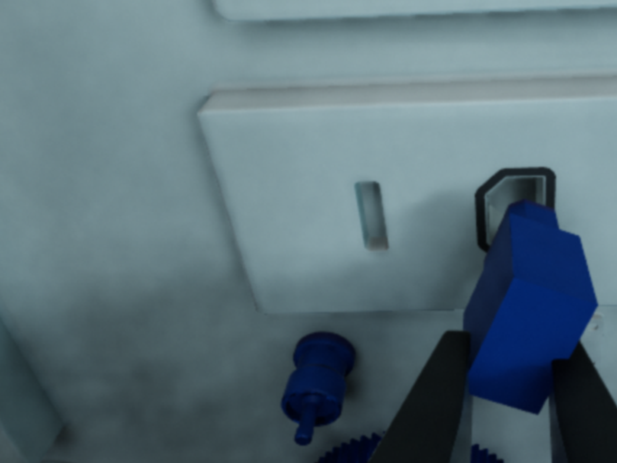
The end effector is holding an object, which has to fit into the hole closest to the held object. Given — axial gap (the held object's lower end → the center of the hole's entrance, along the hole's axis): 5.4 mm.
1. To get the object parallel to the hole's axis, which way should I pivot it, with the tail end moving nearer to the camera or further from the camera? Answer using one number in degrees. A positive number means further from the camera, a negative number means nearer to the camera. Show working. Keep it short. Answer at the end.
Leading end at (516, 239)
20 mm back along its center line: (523, 318)
If it were straight, that would be at (524, 332)
The difference has a component of 13.1 px nearer to the camera
At about 4.67 px/mm, that's 13.1 / 4.67 = 2.8 mm
Its tail end leans asin(2.8 / 20) = 8° that way, so its leading end points further from the camera
Answer: 8
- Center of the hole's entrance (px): (515, 219)
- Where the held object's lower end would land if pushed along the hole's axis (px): (515, 220)
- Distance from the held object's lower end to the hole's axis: 0.2 mm
